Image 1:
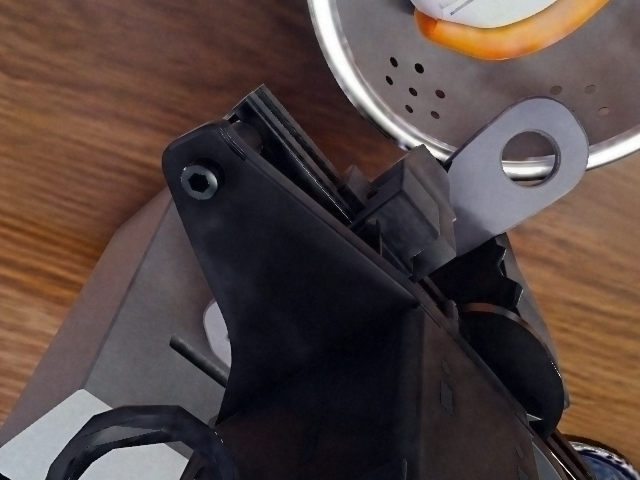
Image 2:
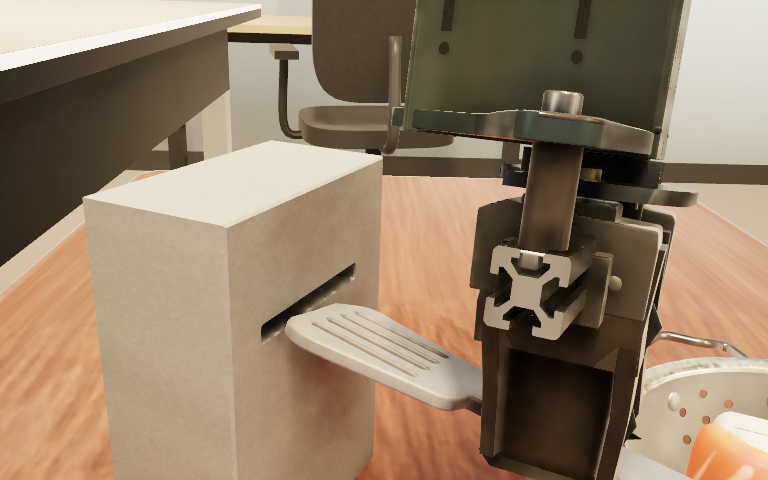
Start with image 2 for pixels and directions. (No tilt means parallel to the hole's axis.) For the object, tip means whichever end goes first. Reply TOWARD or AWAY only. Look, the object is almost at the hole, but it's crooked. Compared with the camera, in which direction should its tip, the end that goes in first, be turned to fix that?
AWAY

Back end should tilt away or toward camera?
toward

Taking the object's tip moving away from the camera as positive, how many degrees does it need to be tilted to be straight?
4°

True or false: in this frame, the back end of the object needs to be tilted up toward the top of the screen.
True

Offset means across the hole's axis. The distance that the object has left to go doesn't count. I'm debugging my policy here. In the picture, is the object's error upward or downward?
Downward

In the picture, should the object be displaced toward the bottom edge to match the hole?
No

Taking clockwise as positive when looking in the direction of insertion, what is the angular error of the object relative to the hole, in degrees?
17°

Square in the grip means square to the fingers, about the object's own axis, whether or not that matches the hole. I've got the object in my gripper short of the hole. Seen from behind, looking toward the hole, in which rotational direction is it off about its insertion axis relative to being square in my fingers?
Clockwise
